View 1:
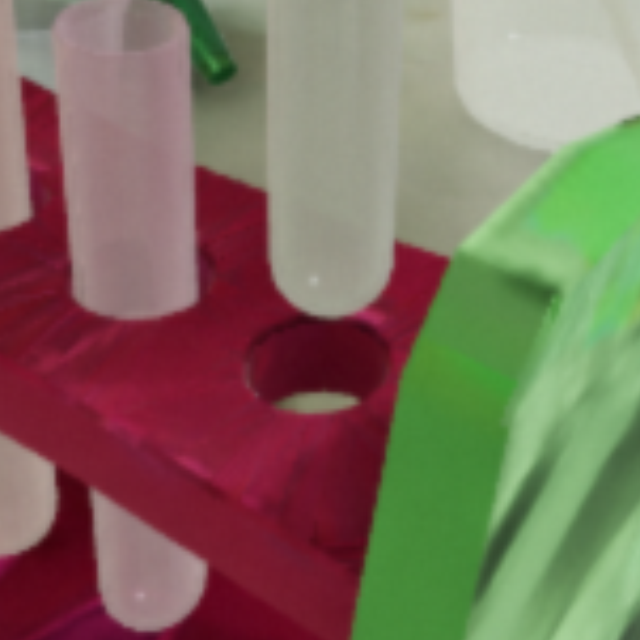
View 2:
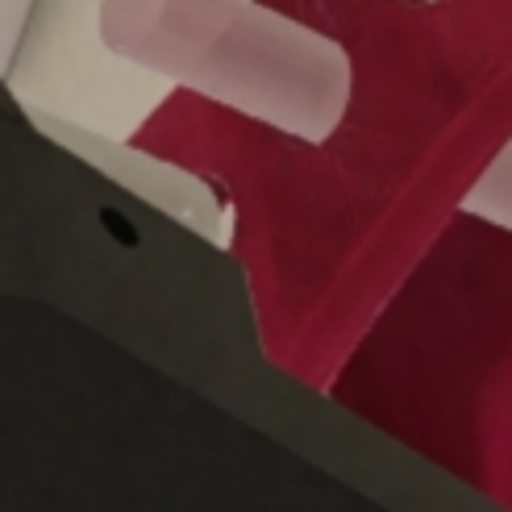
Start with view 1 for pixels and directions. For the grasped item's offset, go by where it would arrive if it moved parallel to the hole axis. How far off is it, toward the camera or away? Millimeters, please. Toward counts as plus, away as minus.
-5.6 mm

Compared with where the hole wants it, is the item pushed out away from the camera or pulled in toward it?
Pushed out

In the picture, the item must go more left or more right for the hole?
More left
